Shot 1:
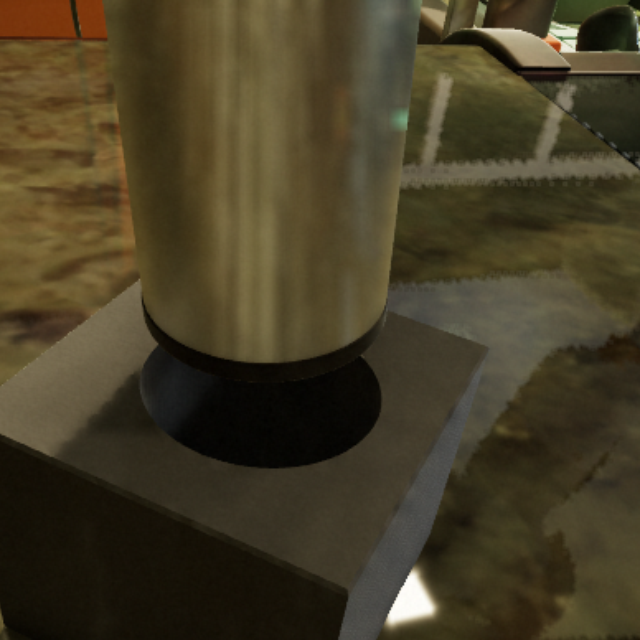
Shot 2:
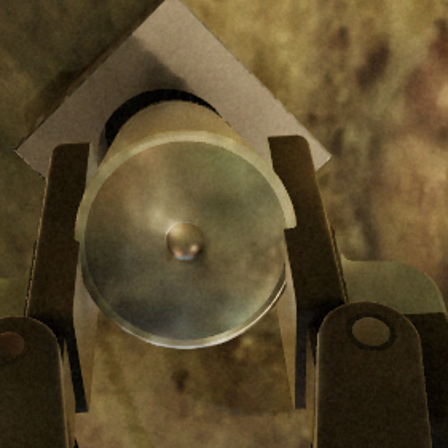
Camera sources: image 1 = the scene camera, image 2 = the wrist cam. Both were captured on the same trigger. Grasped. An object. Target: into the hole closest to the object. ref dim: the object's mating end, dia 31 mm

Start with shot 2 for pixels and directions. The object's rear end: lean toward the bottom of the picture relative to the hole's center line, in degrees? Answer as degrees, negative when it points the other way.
-5.5

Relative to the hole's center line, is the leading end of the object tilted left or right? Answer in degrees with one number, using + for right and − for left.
+0.9
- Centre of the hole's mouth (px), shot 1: [262, 384]
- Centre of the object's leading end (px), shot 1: [265, 305]
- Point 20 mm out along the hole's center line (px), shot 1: [275, 253]
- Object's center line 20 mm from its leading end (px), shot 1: [264, 155]
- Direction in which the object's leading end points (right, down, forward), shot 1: [-0.04, 0.68, 0.73]
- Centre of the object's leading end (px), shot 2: [175, 168]
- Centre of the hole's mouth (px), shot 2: [165, 157]
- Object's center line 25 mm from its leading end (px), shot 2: [177, 183]
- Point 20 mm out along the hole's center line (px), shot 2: [167, 176]
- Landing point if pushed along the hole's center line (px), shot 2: [174, 158]
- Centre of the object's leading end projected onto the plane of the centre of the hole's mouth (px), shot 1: [259, 374]

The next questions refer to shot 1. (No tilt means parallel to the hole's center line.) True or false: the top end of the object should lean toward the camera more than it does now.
False

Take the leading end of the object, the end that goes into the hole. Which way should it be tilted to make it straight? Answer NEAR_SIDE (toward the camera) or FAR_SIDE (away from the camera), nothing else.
NEAR_SIDE
